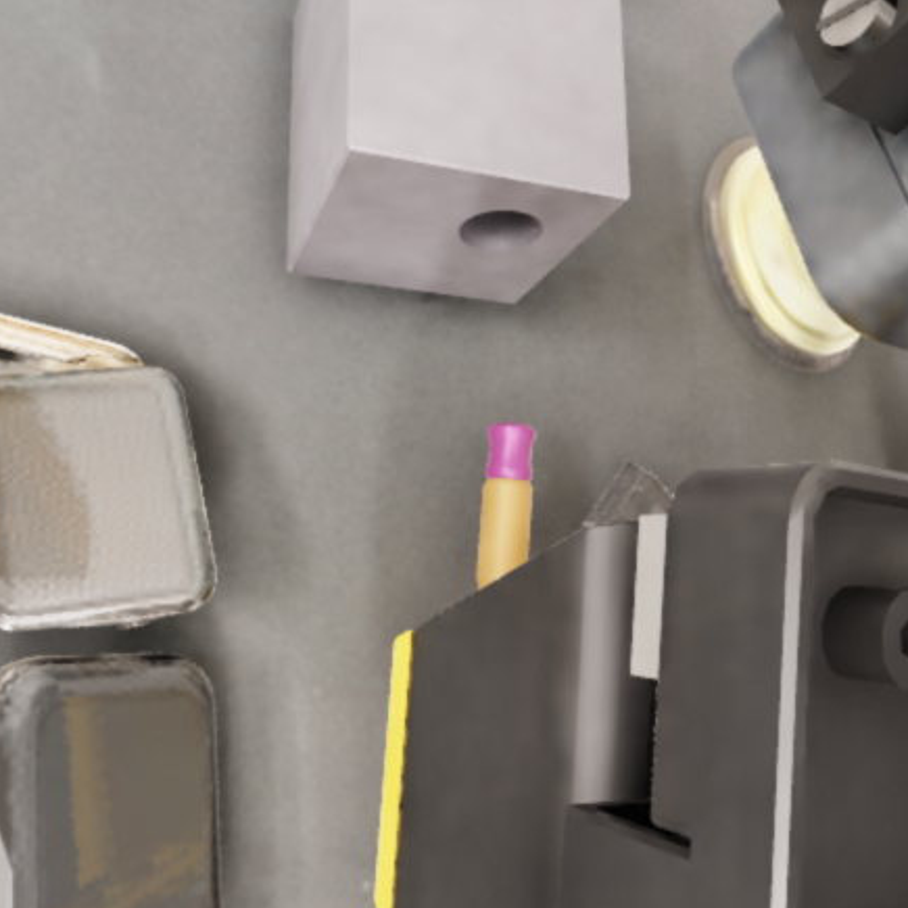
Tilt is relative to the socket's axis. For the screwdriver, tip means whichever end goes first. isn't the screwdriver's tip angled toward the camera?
yes

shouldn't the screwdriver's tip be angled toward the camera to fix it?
no

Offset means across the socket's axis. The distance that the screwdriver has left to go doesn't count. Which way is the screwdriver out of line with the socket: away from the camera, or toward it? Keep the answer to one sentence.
It is out of line away from the camera.

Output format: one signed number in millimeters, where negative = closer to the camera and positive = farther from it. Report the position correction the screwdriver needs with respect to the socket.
-9.2

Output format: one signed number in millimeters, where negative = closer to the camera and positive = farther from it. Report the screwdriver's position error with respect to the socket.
9.2

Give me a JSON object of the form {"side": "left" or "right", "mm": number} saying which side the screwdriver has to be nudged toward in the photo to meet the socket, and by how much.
{"side": "left", "mm": 1.3}

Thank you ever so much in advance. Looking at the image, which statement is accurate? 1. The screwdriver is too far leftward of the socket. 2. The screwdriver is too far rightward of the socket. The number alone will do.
2

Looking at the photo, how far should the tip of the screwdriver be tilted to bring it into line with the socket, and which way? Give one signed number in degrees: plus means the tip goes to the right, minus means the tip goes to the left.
-5°
